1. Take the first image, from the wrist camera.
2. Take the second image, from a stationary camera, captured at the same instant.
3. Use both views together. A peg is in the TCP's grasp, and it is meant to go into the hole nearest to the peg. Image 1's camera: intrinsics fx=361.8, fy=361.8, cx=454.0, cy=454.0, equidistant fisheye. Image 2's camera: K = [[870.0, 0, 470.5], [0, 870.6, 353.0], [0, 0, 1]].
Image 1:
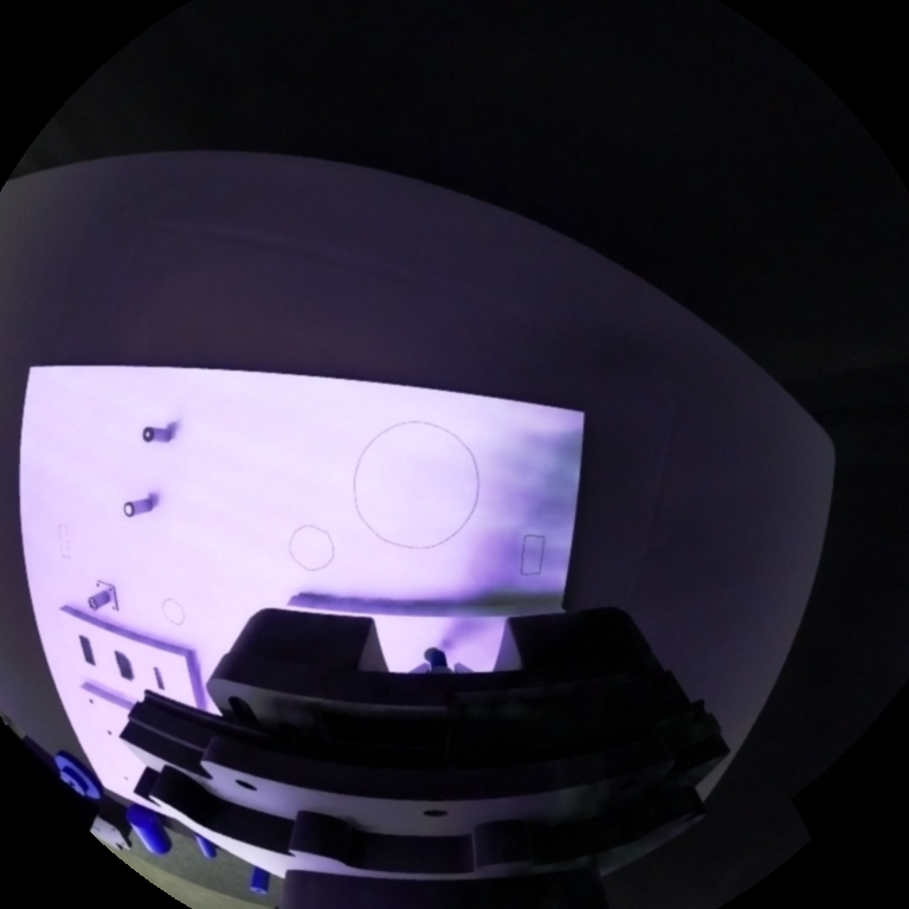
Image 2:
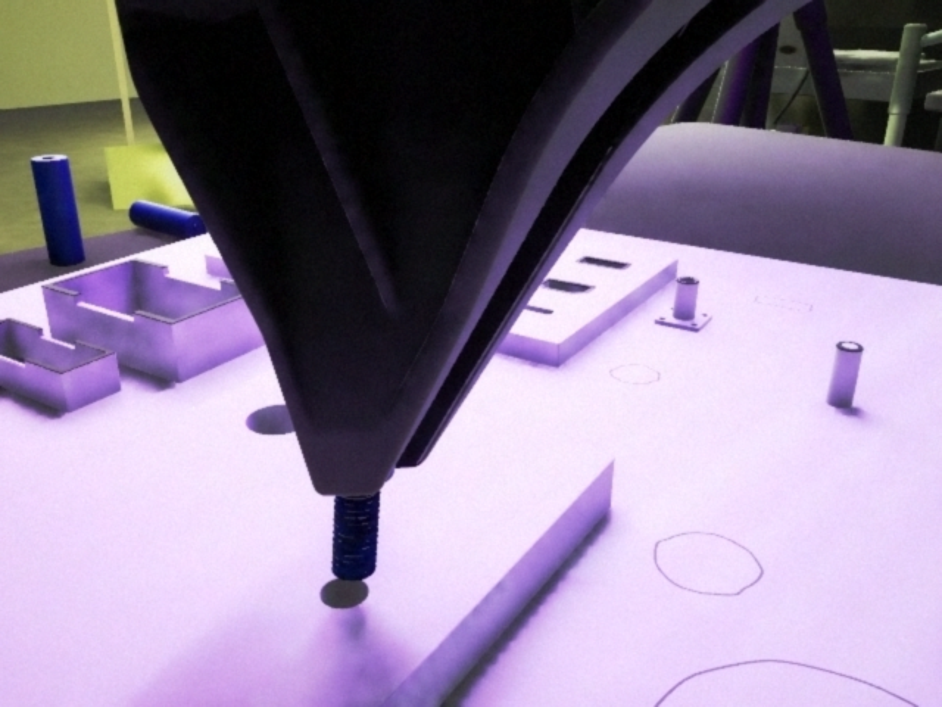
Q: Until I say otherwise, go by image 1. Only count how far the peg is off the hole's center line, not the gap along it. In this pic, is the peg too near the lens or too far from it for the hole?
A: Too near
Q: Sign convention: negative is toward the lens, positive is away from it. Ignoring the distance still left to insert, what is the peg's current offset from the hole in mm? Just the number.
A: -2.9
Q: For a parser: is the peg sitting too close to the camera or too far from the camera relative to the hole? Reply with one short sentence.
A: It is too close to the camera.
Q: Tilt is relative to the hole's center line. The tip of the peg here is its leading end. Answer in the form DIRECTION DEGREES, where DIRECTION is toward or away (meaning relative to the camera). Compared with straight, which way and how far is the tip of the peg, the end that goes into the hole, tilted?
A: away 4
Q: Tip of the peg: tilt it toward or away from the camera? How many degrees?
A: Toward, 4°
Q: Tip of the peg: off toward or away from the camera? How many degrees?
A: Away, 4°
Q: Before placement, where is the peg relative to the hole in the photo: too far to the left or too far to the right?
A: It's too far to the right.
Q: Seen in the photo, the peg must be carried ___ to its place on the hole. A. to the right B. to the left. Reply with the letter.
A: B
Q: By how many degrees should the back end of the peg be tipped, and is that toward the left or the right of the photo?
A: 4°, toward the right.
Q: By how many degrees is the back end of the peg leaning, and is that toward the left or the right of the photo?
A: 4°, toward the left.
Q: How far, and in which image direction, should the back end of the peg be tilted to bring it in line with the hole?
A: 4° to the right
